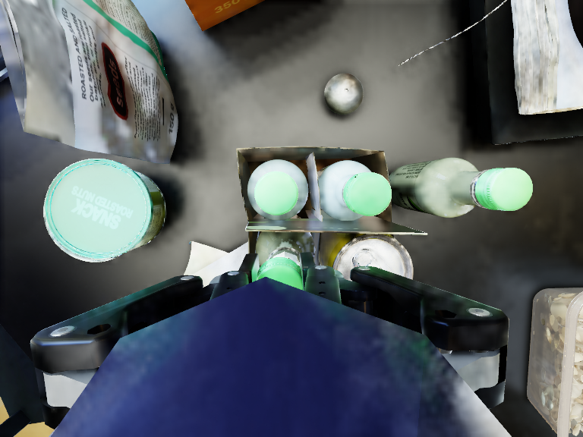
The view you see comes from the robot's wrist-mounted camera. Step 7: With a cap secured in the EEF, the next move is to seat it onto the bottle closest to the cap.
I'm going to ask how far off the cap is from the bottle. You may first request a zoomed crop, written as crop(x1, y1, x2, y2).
crop(240, 220, 340, 320)
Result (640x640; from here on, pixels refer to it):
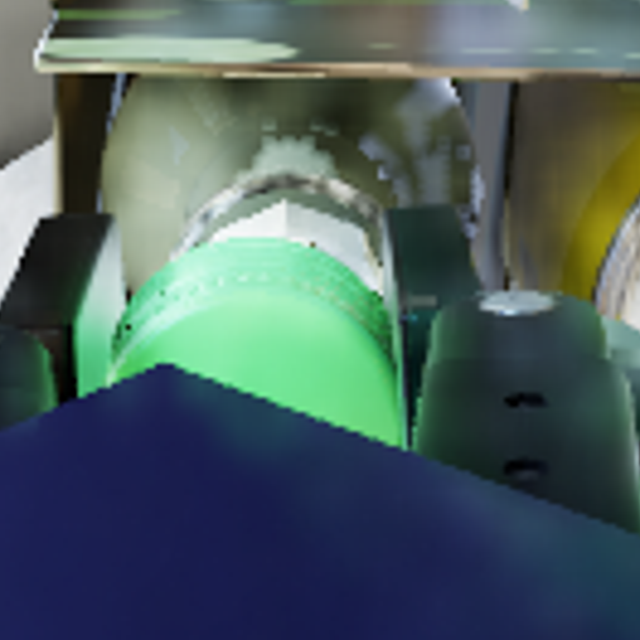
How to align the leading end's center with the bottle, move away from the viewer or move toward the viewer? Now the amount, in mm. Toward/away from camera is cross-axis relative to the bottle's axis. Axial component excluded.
Away, 0.3 mm
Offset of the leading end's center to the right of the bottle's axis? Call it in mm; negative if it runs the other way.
-3.0
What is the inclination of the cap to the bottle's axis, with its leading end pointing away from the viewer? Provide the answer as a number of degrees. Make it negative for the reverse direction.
0
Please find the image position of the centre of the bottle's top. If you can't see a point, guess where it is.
[290, 340]
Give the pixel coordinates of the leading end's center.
[256, 378]
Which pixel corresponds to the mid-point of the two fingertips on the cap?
[256, 333]
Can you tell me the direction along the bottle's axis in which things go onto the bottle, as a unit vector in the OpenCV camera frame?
[-0.02, -0.11, 0.99]
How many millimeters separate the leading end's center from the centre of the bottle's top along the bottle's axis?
12.8 mm
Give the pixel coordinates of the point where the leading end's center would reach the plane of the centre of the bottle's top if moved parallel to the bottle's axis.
[258, 336]
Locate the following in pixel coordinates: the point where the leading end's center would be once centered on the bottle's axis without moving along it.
[290, 382]
